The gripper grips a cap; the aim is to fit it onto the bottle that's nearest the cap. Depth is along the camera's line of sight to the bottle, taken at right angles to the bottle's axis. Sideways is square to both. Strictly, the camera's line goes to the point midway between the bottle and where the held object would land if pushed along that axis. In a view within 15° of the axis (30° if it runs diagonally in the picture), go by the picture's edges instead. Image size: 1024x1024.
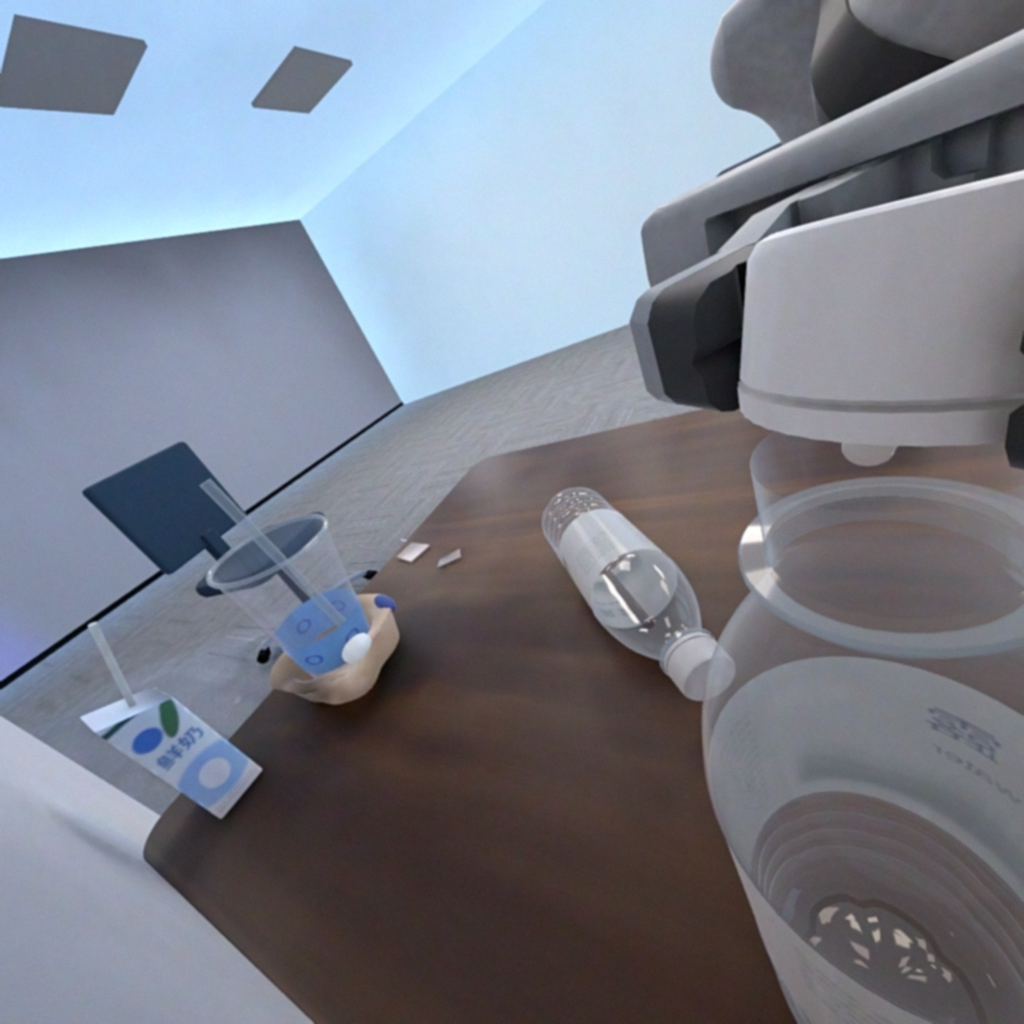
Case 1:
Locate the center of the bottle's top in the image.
(880, 542)
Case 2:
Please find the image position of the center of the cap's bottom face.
(898, 397)
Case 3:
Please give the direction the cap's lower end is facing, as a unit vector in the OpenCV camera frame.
[0.19, 0.88, 0.43]
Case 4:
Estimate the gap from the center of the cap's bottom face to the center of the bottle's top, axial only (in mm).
19.1 mm
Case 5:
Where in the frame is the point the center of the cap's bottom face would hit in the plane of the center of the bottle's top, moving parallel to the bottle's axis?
(897, 532)
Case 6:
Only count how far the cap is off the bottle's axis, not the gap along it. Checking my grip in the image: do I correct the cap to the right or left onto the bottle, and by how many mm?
Left, 1.6 mm
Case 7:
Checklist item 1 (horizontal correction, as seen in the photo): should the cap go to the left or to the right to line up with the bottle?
Left
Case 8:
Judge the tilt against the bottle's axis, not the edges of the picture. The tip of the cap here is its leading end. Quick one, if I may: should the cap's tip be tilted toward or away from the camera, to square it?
Away
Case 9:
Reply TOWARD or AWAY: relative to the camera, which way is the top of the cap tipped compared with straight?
AWAY
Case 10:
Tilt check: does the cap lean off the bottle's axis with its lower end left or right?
left
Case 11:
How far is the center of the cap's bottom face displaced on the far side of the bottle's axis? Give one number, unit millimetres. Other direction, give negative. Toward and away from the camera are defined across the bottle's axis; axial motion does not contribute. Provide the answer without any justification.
2.1
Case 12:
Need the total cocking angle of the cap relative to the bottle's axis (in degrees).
13°
